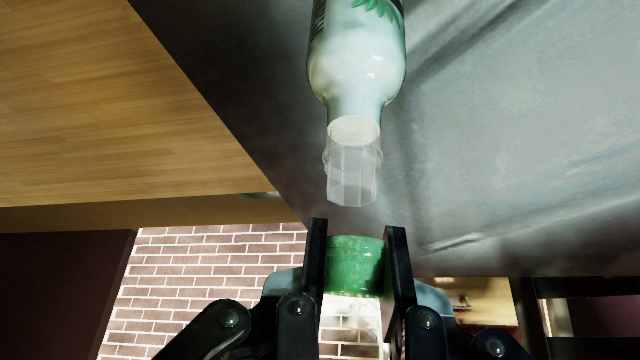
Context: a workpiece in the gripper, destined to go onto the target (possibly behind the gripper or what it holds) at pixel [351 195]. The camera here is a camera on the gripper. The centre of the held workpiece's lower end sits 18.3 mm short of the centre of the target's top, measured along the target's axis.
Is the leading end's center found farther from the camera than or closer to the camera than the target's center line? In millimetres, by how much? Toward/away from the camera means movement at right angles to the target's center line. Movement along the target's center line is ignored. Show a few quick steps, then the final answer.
Leading end at (353,241), target at (351,195)
Gap along the axis ≈ 18.3 mm
Pushed straight on, it lands at (355,198)
Its miss has a component of 2.6 px farther from the camera
Scale that way ≈ 1.13 px/mm
Offset = 2.6 / 1.13 = 2.3 mm
Answer: farther, 2.3 mm
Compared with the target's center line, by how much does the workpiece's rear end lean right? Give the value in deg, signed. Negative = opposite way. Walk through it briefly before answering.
Leading end at (353,241)
10 mm back along its center line: (352,268)
If it were straight, that would be at (353,267)
The difference has a component of 0.7 px left
At about 2.71 px/mm, that's 0.7 / 2.71 = 0.3 mm
Its rear end leans asin(0.3 / 10) = 2° that way, so its leading end points right
Answer: -2
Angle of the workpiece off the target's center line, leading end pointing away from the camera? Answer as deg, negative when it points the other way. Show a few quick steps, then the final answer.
If it were straight, the workpiece would be seen about 69° from end-on
It's seen about 79° from end-on
Its rear end leans 79 - 69 = 10° farther from the camera, so its leading end points closer to the camera
Answer: -10
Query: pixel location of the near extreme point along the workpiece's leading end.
(354,235)
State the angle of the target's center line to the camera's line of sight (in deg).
63°
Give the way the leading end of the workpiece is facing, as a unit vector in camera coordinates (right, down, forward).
[0.08, -0.94, 0.32]
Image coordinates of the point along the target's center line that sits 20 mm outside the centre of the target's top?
(349,243)
